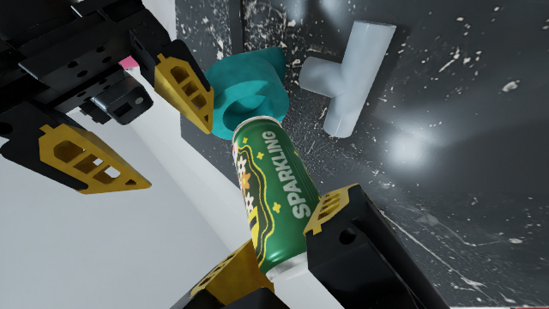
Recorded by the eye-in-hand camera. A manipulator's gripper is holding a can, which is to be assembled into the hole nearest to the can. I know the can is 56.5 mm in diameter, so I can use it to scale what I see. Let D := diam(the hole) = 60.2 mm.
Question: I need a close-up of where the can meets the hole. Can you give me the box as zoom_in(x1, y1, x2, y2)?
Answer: zoom_in(130, 29, 410, 309)
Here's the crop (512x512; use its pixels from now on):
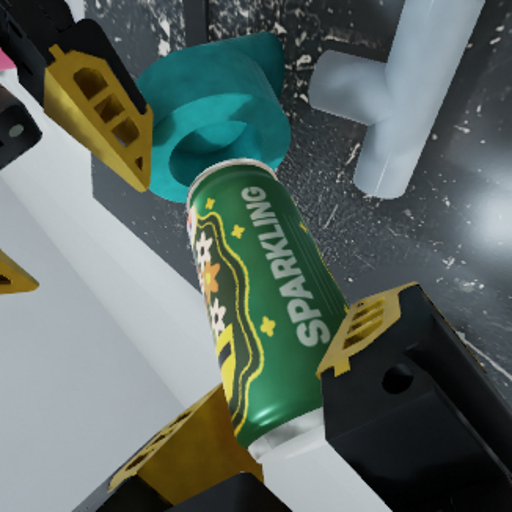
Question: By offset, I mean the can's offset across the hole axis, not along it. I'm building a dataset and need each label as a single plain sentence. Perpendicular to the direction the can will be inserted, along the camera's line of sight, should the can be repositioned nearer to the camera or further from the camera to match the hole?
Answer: It should be repositioned further from the camera.
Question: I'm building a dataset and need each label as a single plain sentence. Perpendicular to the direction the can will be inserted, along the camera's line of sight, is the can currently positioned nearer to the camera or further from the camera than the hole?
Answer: It is positioned nearer to the camera.
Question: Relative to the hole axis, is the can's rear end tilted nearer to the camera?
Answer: Yes
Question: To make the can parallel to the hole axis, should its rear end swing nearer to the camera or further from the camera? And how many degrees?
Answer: Further, 13 deg
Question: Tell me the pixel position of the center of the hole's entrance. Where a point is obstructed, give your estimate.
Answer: [218, 158]
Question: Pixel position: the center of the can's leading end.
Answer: [233, 197]
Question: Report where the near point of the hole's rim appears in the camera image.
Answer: [206, 124]
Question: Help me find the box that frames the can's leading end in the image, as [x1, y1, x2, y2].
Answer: [186, 158, 278, 229]
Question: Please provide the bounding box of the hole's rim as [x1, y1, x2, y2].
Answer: [168, 120, 265, 189]
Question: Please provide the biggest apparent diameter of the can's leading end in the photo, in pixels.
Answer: 95 px
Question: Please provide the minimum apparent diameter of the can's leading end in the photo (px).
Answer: 68 px
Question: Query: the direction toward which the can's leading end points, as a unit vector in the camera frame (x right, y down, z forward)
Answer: [-0.30, -0.72, 0.62]
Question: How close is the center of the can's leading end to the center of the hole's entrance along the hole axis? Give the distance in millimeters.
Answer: 32.3 mm
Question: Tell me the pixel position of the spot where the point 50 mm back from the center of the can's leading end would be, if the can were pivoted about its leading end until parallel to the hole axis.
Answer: [263, 278]
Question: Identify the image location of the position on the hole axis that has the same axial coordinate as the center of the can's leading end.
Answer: [234, 201]
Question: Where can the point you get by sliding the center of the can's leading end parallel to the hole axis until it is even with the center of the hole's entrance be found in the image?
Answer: [217, 153]
